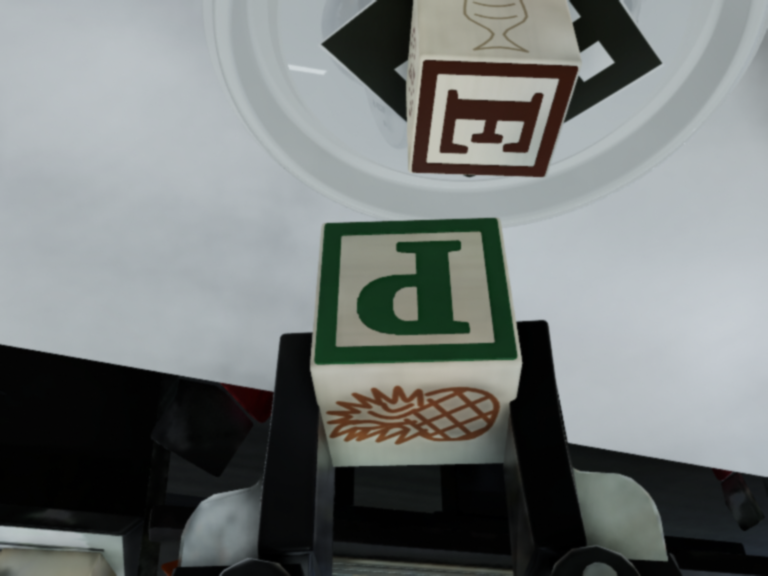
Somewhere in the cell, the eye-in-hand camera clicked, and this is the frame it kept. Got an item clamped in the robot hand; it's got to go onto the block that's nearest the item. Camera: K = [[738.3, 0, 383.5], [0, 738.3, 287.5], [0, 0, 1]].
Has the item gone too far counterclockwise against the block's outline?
Yes
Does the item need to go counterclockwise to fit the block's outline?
No
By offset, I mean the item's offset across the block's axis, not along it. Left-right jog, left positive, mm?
-16.3 mm
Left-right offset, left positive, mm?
16.3 mm
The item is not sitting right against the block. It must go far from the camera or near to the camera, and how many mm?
Near to the camera, by 6.1 mm.
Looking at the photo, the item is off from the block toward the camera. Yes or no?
No
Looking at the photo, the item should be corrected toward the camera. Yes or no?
Yes
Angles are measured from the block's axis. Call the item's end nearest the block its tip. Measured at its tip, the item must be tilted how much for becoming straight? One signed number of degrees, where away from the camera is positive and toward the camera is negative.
-5°
